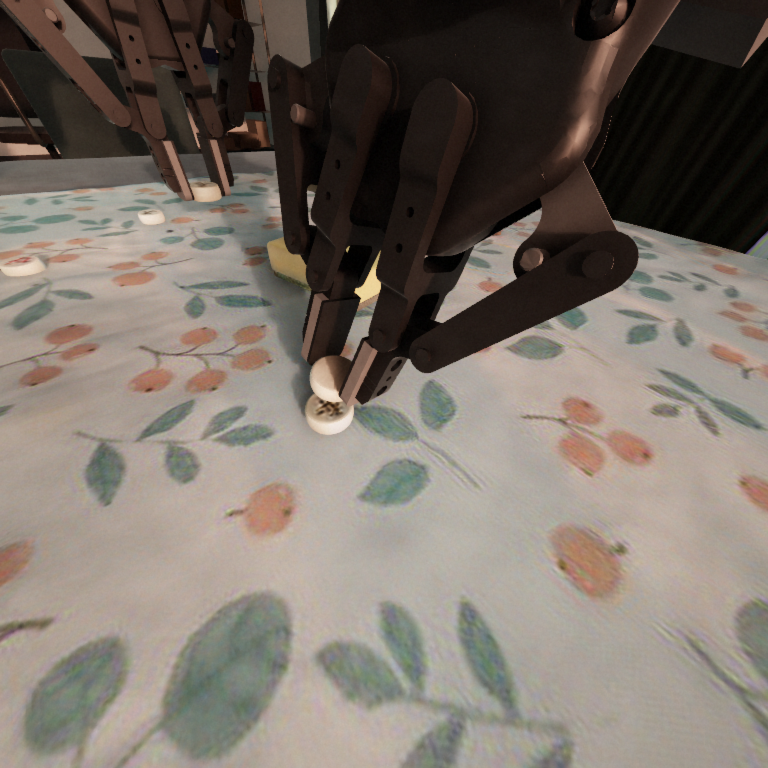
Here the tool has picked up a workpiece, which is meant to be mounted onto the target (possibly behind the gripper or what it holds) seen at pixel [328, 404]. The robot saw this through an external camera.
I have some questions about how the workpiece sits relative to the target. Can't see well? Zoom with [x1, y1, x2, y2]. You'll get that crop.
[290, 340, 400, 450]
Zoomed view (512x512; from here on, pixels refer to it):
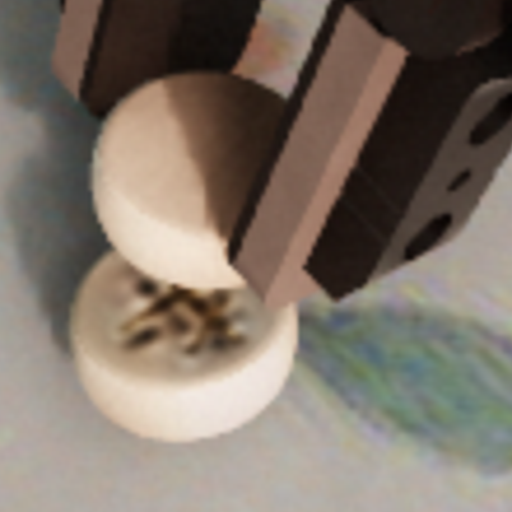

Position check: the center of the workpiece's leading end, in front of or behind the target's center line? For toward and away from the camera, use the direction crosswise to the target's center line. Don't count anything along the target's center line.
Behind

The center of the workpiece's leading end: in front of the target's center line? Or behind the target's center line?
Behind

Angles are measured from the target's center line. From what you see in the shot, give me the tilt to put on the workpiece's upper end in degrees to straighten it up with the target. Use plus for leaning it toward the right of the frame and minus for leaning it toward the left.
-8.8°

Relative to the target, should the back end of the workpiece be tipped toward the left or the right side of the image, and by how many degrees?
Toward the left side, 8.8 degrees

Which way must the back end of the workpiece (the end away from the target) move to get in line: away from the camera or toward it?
Away from the camera

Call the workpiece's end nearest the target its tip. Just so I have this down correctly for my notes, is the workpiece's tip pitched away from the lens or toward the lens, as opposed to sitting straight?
Away

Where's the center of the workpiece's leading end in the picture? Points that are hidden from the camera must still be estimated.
[205, 205]

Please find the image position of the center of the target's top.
[180, 300]

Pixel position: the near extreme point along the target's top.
[190, 389]

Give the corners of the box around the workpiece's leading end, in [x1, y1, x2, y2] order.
[94, 124, 311, 294]

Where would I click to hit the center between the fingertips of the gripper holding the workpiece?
[243, 122]

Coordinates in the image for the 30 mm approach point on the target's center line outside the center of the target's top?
[152, 92]

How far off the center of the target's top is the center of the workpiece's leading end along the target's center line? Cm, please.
0.4 cm

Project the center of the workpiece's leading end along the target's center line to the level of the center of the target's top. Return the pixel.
[207, 229]

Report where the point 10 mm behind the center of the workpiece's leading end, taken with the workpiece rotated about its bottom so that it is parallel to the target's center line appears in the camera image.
[198, 140]
